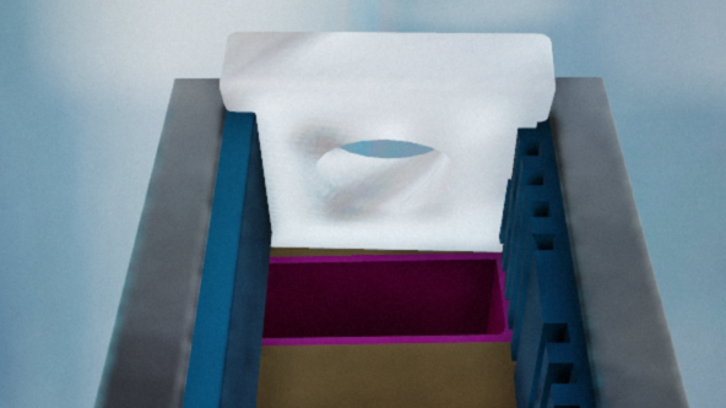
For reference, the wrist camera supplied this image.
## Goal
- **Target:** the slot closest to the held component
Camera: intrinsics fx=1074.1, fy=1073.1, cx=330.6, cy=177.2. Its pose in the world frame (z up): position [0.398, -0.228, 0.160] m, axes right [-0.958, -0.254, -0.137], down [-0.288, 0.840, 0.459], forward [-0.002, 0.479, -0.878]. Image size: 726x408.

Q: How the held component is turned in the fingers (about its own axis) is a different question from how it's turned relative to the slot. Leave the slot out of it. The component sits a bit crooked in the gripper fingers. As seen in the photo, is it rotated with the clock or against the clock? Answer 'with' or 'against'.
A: with
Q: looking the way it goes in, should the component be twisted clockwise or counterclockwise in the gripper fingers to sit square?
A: counterclockwise
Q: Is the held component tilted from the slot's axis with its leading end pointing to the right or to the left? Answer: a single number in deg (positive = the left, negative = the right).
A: -1
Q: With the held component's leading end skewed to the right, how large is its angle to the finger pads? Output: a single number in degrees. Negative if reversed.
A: 0
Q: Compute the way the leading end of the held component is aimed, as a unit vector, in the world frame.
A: [-0.22, 0.88, -0.41]
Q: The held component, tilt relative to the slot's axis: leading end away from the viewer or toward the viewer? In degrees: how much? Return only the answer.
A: Away, 6 degrees
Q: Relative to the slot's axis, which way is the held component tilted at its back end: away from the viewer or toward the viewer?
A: Toward
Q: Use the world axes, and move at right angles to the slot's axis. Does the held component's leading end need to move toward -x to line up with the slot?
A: No
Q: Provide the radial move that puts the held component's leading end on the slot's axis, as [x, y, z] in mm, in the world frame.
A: [3.6, -0.1, -3.0]
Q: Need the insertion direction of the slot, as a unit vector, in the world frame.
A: [-0.23, 0.92, -0.31]
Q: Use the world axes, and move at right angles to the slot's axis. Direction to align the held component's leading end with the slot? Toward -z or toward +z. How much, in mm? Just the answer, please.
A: -z, 3 mm
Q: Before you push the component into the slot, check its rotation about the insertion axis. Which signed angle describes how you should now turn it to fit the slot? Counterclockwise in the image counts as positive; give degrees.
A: +3°
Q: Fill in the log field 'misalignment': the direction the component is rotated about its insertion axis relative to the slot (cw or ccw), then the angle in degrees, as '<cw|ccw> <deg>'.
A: cw 3
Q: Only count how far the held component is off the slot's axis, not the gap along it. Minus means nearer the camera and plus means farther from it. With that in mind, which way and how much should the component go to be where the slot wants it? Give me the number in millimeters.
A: +4 mm
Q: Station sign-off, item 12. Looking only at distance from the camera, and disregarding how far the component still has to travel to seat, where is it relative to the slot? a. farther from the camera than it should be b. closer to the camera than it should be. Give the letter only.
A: b
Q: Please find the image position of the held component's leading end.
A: x=386, y=228
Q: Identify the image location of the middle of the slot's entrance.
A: x=361, y=297
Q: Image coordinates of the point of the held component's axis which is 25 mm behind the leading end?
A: x=386, y=87
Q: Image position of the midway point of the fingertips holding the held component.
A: x=386, y=160
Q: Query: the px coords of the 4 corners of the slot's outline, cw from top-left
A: x=225, y=263, x=496, y=259, x=506, y=334, x=218, y=339
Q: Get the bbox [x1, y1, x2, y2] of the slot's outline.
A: [218, 259, 506, 339]
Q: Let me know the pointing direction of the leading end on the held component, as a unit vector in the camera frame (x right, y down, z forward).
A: [0.04, 0.62, 0.79]
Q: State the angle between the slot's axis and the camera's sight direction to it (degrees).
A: 38 degrees
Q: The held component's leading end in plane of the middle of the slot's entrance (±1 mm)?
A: No
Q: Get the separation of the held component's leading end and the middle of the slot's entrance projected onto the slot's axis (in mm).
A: 18 mm
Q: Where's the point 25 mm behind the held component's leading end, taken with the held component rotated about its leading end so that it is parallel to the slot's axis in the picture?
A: x=389, y=68
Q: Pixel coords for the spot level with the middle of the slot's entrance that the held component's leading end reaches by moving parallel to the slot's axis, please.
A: x=385, y=319
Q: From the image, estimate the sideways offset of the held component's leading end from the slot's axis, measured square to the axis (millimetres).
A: 5 mm
